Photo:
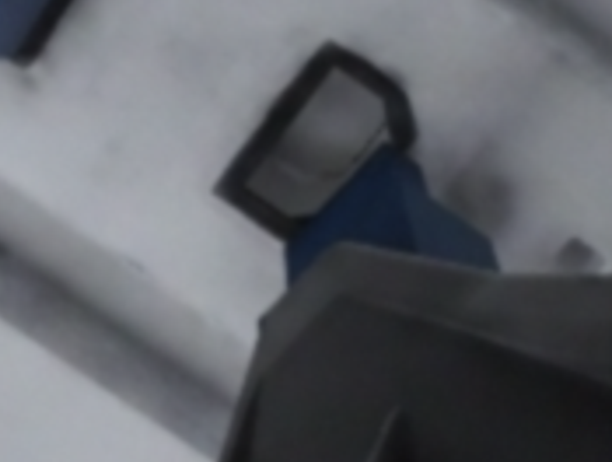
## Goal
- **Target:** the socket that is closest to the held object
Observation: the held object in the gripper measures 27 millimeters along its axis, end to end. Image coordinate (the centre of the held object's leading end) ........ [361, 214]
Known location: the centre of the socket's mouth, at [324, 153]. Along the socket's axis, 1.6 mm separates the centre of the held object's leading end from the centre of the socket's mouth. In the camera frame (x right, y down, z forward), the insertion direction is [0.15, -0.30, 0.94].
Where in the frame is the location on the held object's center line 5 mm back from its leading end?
[366, 241]
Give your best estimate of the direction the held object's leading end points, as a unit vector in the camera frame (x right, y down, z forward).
[-0.07, -0.36, 0.93]
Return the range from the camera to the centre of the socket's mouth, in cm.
12.9 cm
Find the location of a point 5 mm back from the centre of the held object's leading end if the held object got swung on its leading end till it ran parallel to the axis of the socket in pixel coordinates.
[355, 238]
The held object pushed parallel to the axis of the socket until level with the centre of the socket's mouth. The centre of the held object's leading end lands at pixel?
[363, 206]
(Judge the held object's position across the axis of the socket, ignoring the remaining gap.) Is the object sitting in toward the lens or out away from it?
out
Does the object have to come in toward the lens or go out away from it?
in
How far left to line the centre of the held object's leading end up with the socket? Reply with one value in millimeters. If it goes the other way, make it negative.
6
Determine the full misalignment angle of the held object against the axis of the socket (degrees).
13°
